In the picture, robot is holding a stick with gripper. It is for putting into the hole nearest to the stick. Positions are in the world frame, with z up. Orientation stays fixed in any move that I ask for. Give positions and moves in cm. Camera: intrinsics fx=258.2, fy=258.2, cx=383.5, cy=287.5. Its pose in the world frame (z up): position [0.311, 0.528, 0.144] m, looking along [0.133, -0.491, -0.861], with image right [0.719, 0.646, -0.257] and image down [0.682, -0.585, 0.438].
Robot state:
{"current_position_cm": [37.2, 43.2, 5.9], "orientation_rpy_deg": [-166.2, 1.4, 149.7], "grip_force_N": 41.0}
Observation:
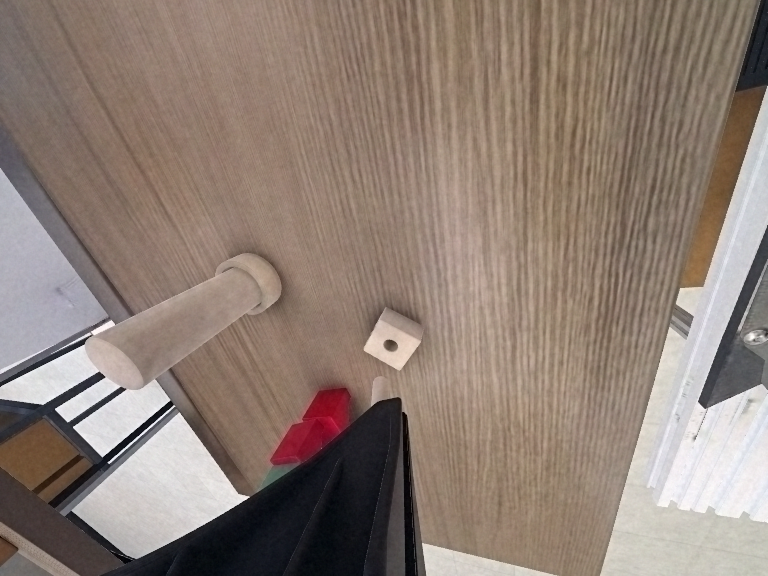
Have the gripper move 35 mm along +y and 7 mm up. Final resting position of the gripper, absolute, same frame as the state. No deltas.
[37.2, 46.7, 6.6]
